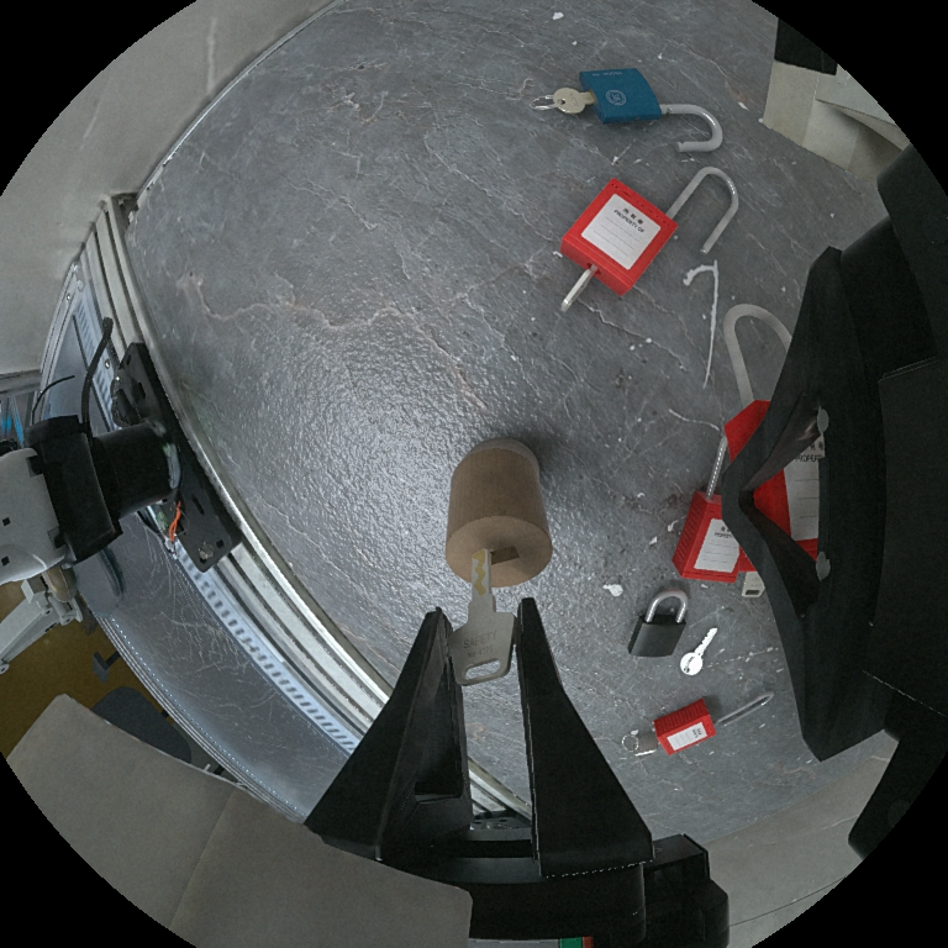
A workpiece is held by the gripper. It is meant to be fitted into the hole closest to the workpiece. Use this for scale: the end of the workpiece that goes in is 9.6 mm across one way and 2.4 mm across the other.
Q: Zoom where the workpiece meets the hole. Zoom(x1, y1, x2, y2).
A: zoom(410, 470, 560, 620)
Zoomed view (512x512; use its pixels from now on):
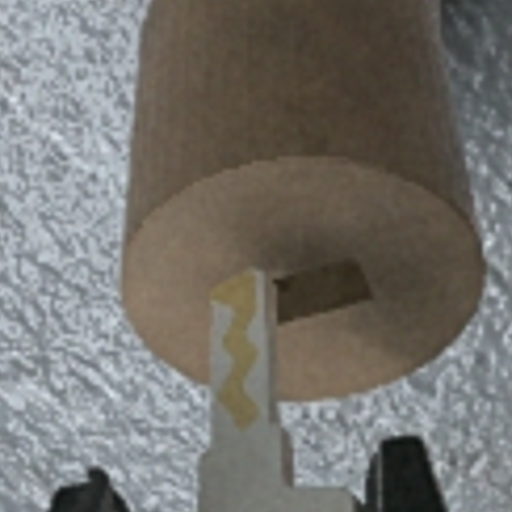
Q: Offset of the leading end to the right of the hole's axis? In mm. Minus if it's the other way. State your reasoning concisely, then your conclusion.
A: Leading end at (241, 279), hole at (304, 295)
Gap along the axis ≈ 5.6 mm
Pushed straight in, it lands at (241, 242)
Its miss has a component of 60.7 px left
Scale that way ≈ 8.68 px/mm
Offset = 60.7 / 8.68 = 7.0 mm
Answer: -7.0
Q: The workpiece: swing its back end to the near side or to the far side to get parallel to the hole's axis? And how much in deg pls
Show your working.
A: If it were straight, the workpiece would be seen about 48° from end-on
It's seen about 46° from end-on
Its back end leans 48 - 46 = 2° to the near side, so its leading end points to the far side
Answer: Far side, 2°
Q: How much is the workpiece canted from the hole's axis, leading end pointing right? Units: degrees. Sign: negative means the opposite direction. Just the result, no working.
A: 0
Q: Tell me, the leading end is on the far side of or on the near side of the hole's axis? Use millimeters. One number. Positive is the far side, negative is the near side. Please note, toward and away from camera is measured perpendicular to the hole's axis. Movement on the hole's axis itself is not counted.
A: -9.5
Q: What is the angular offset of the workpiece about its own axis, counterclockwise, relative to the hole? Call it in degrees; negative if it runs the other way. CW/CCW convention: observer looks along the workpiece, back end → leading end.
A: 11
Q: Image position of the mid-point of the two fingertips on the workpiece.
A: (250, 500)
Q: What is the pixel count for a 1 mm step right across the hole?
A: 8.5
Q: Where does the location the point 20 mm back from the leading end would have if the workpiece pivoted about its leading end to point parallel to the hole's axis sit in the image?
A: (243, 429)
